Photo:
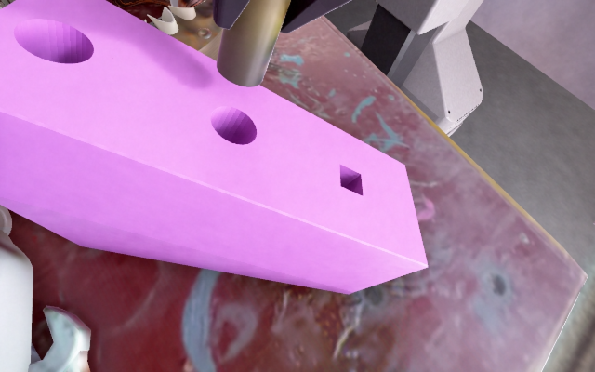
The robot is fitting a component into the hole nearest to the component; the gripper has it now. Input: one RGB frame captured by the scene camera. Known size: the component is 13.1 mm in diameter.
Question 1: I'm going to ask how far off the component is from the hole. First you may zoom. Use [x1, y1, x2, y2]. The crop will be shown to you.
[130, 0, 330, 200]
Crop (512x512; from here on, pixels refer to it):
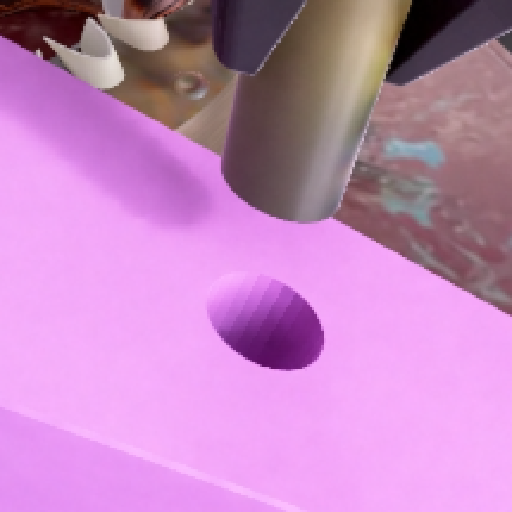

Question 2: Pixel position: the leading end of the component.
x=281, y=184

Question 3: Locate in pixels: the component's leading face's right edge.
x=338, y=210

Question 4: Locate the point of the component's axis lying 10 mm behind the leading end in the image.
x=305, y=97

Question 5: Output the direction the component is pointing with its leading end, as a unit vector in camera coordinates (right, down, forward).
[-0.39, 0.56, 0.73]

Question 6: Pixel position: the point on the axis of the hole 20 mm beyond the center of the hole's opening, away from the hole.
x=343, y=189

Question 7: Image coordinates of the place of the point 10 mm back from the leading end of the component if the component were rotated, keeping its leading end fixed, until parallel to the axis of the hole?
x=320, y=106

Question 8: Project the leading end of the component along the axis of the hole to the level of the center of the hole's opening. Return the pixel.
x=244, y=260

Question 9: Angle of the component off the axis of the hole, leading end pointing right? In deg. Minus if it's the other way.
9

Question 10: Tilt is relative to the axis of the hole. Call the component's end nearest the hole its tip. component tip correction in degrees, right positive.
-9

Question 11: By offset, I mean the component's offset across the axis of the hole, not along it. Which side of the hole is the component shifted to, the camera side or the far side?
The far side, 7.2 mm.

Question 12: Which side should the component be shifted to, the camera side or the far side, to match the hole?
The camera side, 7.2 mm.
